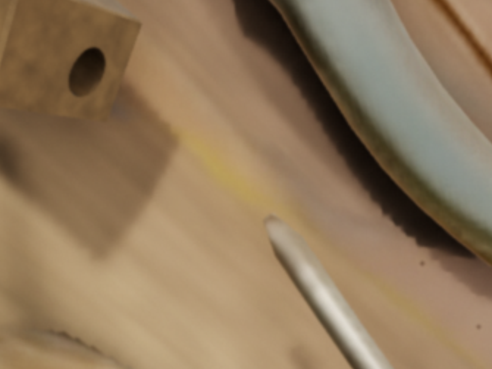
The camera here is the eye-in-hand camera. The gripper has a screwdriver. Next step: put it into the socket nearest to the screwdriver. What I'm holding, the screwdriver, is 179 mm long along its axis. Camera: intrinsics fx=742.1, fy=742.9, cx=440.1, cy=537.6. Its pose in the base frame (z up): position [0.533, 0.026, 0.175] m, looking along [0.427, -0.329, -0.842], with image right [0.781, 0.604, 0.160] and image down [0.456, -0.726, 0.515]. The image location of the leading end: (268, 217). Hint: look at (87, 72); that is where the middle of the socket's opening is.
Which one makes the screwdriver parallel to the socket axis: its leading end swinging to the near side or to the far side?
near side
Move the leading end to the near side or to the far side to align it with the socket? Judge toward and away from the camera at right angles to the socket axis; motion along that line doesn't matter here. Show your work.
Leading end at (268, 217), socket at (87, 72)
Gap along the axis ≈ 32.9 mm
Pushed straight in, it lands at (80, 62)
Its miss has a component of 11.0 px to the near side
Scale that way ≈ 5.34 px/mm
Offset = 11.0 / 5.34 = 2.1 mm
Answer: far side
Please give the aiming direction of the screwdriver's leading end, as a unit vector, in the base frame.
[-0.82, 0.26, -0.51]
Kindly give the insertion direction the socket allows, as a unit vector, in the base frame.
[-0.90, 0.00, -0.43]
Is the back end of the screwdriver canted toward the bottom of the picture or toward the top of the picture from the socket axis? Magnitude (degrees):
down, 16 degrees
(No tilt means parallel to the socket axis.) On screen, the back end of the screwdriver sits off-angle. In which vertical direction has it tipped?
Down
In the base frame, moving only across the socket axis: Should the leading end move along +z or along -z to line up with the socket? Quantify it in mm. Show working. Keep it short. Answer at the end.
Move toward the bottom of the picture ≈ 0.5 mm, along [-0.07, -0.99, 0.14]
Move to the far side ≈ 2.1 mm, along [0.42, -0.15, -0.89]
z: 0.5 × 0.14 + 2.1 × -0.89 = -1.8 mm
Answer: -z, 1.8 mm
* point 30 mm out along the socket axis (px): (254, 211)
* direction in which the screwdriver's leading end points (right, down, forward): [-0.56, -0.83, 0.00]
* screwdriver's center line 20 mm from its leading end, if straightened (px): (380, 310)
